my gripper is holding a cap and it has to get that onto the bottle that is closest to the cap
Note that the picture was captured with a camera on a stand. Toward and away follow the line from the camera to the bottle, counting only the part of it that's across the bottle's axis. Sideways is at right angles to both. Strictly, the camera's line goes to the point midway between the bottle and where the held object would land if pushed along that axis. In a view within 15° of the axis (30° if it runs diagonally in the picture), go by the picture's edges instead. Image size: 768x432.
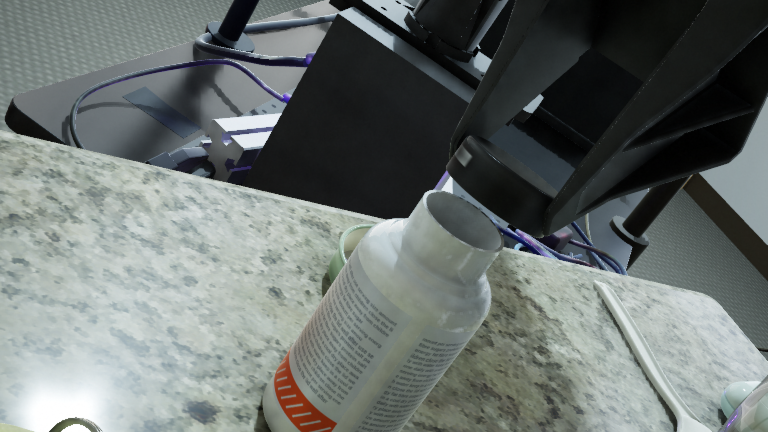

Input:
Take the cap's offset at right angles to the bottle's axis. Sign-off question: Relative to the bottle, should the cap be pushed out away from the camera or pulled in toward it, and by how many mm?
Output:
In toward the camera, 8.8 mm

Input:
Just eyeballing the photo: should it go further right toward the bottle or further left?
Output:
It should go further left.

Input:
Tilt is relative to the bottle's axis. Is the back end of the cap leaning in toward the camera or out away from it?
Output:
away

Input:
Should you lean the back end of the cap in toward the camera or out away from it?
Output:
toward

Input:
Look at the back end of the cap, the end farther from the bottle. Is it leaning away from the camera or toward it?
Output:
Away
